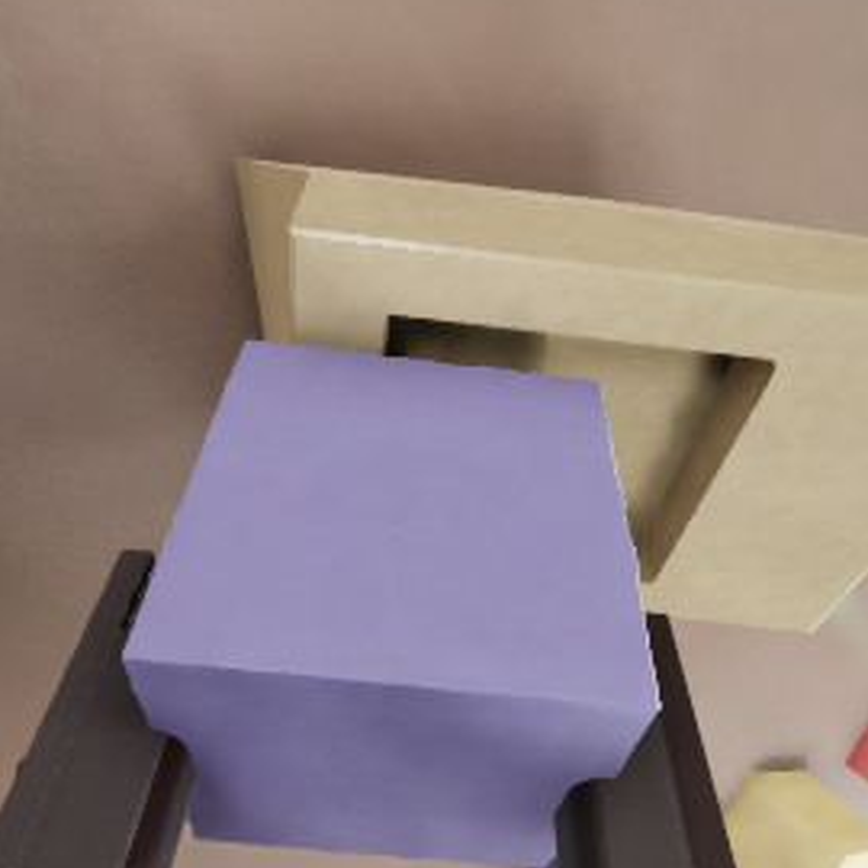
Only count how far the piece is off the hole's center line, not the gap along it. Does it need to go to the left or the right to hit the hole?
right
